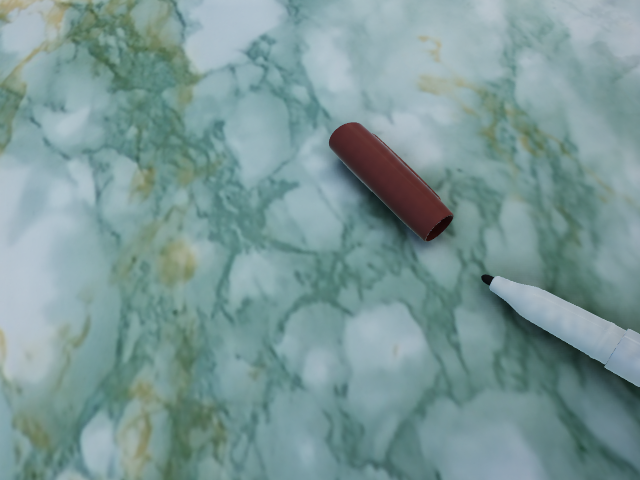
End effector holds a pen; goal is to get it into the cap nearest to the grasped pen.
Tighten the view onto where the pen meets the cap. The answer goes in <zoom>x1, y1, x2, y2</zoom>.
<zoom>370, 180, 580, 390</zoom>
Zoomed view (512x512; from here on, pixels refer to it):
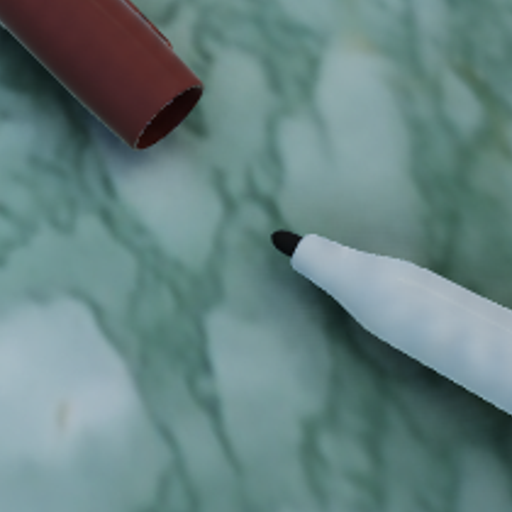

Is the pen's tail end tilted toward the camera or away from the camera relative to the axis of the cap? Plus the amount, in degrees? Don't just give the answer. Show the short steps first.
If it were straight, the pen would be seen about 83° from end-on
It's seen about 74° from end-on
Its tail end leans 83 - 74 = 9° toward the camera, so its leading end points away from the camera
Answer: 9° toward

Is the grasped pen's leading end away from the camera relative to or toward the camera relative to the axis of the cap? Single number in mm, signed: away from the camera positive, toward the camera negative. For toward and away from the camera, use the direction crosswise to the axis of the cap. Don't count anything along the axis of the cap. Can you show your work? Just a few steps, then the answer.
Leading end at (272, 234), cap at (169, 118)
Gap along the axis ≈ 16.2 mm
Pushed straight in, it lands at (166, 129)
Its miss has a component of 6.0 px away from the camera
Scale that way ≈ 2.29 px/mm
Offset = 6.0 / 2.29 = 2.6 mm
Answer: 2.6

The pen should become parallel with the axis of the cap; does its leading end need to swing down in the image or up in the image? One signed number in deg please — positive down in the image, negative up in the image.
-17
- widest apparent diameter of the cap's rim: 86 px
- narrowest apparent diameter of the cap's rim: 22 px
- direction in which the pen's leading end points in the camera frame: [-0.69, -0.43, 0.57]
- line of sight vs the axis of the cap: 75°
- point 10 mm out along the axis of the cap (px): (234, 182)
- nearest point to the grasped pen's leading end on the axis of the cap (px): (277, 224)
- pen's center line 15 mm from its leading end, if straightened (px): (381, 342)
